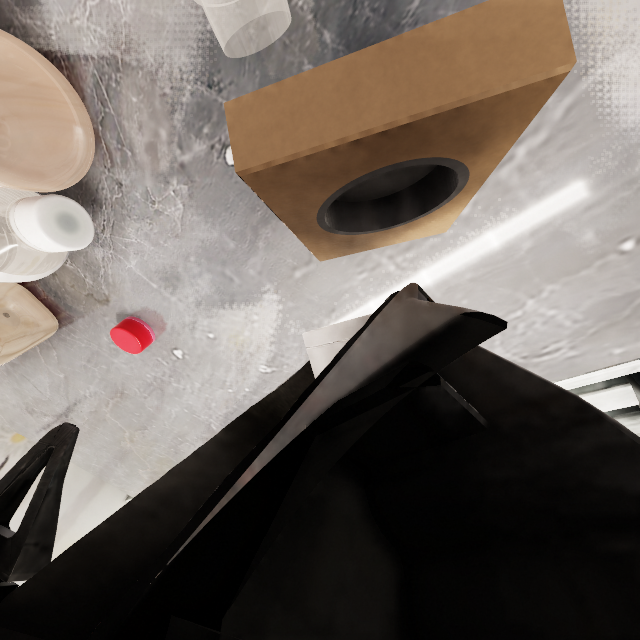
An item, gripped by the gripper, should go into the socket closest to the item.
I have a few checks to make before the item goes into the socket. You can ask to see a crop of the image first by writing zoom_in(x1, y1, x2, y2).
zoom_in(190, 20, 550, 380)
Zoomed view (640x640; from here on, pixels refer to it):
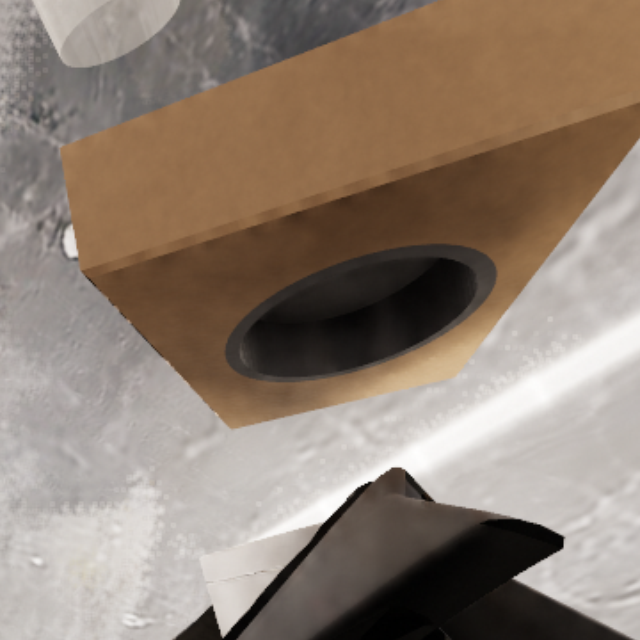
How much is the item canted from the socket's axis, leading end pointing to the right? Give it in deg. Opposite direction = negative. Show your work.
Leading end at [288, 533]
10 mm back along its center line: [305, 590]
If it were straight, that would be at [299, 592]
The difference has a component of 5.4 px to the right
At about 6.03 px/mm, that's 5.4 / 6.03 = 0.9 mm
Its rear end leans asin(0.9 / 10) = 5° that way, so its leading end points to the left
Answer: -5
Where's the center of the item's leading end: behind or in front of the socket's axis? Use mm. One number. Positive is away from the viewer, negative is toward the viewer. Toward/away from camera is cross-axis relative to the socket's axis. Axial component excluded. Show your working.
Leading end at [288, 533], socket at [351, 330]
Gap along the axis ≈ 27.5 mm
Pushed straight in, it lands at [259, 373]
Its miss has a component of 18.2 px away from the viewer
Scale that way ≈ 2.39 px/mm
Offset = 18.2 / 2.39 = 7.6 mm
Answer: 7.6
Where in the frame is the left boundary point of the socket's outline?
[241, 360]
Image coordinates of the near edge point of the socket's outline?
[356, 268]
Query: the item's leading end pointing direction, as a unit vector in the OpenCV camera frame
[-0.26, -0.96, 0.05]
